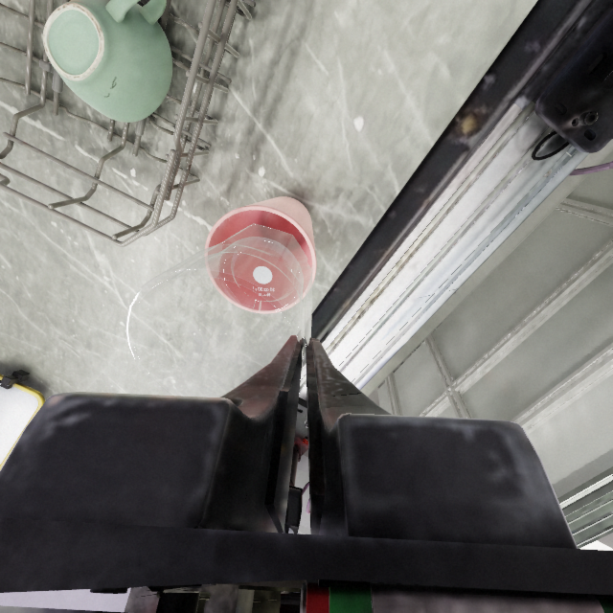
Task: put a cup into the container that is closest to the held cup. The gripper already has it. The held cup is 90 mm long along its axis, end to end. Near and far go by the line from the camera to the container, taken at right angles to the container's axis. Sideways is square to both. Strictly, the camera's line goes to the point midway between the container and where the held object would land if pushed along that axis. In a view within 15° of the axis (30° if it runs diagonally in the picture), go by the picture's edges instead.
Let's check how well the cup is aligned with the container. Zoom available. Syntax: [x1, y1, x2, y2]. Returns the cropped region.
[110, 120, 420, 430]
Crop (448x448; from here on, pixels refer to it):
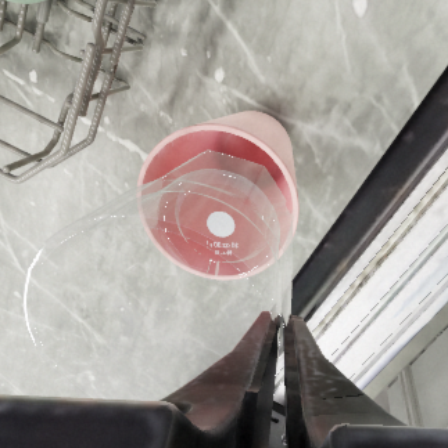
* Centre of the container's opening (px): [216, 208]
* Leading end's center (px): [224, 218]
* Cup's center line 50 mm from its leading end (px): [192, 273]
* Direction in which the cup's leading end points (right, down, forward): [0.13, -0.51, 0.85]
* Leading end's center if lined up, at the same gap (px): [201, 231]
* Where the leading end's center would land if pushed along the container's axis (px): [236, 196]
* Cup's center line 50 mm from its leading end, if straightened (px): [196, 267]
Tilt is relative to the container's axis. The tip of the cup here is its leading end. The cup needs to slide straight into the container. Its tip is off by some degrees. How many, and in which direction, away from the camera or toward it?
4 degrees, toward the camera.
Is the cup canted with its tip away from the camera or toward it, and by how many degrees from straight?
Tip toward the camera, 4°
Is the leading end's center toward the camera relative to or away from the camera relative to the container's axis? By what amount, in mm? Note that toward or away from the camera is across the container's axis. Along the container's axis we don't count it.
Toward, 12 mm
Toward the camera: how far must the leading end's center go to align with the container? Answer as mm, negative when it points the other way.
-12
